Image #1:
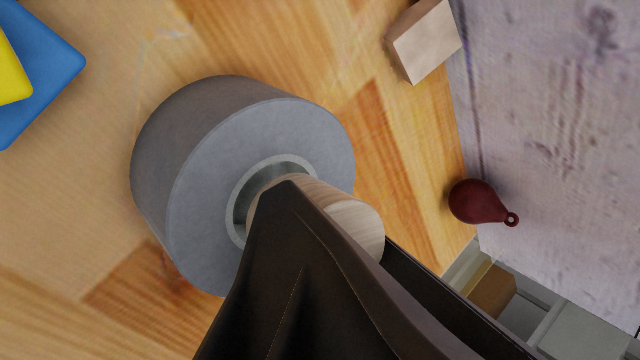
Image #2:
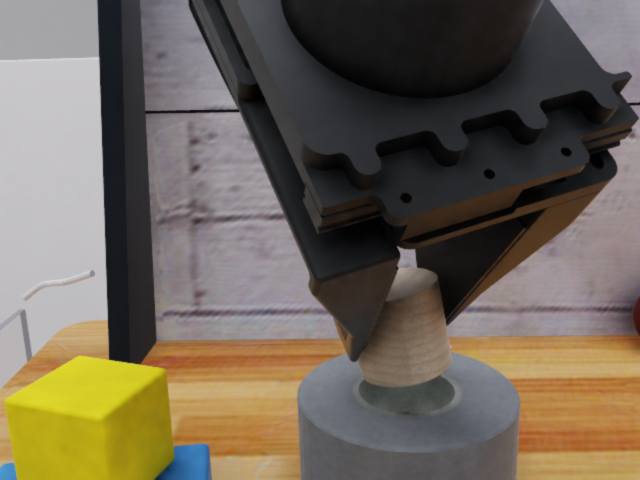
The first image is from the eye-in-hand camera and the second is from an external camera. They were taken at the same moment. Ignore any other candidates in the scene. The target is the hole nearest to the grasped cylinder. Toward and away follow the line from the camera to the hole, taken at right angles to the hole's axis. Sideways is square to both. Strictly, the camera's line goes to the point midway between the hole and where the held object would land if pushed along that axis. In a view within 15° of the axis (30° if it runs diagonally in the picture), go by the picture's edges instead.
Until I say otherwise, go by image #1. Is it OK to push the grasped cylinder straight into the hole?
No. Swing the grasped cylinder's tail end 10° to the far side, pivoting on its leading end. Then guide it straight in.
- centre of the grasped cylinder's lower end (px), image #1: (290, 217)
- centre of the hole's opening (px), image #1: (275, 205)
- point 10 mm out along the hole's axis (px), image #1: (292, 218)
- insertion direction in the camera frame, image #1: [-0.61, -0.38, 0.70]
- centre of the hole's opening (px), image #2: (406, 389)
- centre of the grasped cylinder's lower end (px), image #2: (405, 364)
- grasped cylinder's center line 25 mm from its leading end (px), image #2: (392, 295)
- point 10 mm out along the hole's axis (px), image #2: (406, 362)
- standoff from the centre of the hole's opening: 0.9 cm
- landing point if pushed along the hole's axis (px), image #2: (405, 390)
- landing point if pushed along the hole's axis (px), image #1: (274, 205)
